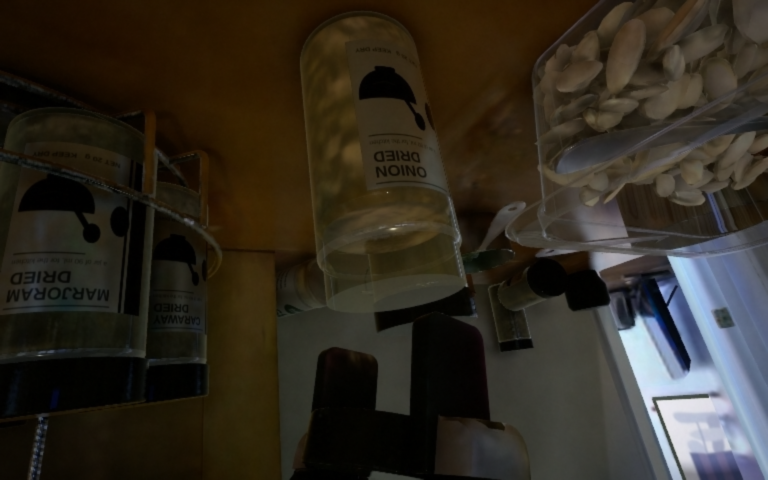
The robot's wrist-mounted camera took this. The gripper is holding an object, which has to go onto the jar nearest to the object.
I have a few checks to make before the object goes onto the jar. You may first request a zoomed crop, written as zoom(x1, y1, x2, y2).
zoom(210, 170, 520, 480)
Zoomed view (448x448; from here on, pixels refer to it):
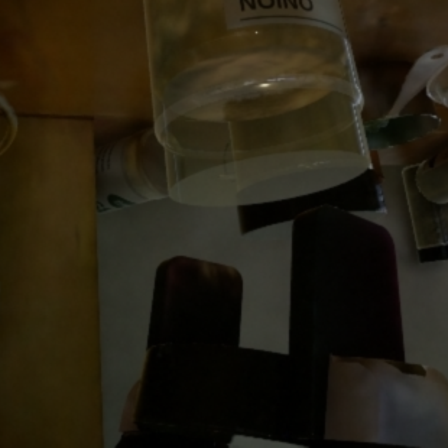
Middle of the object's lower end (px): (257, 369)
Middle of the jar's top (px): (269, 183)
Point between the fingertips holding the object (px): (266, 237)
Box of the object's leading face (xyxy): [147, 342, 371, 392]
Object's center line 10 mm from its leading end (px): (250, 427)
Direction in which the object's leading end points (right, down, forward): [0.14, -0.82, 0.55]
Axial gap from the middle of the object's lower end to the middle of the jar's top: 33 mm
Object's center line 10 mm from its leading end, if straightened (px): (264, 426)
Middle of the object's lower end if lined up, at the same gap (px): (299, 371)
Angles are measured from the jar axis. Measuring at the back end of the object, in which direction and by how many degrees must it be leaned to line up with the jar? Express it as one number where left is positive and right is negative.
-16°
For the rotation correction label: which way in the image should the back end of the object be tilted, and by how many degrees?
Right, 16°
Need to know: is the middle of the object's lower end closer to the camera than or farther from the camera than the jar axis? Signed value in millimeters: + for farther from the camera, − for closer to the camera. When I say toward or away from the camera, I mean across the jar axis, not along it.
15
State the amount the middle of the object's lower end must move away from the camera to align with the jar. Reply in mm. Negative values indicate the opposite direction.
-15
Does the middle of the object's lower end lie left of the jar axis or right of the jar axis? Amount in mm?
8 mm left
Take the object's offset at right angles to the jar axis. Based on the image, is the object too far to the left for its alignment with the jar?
Yes
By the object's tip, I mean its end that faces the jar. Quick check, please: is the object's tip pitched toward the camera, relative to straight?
No
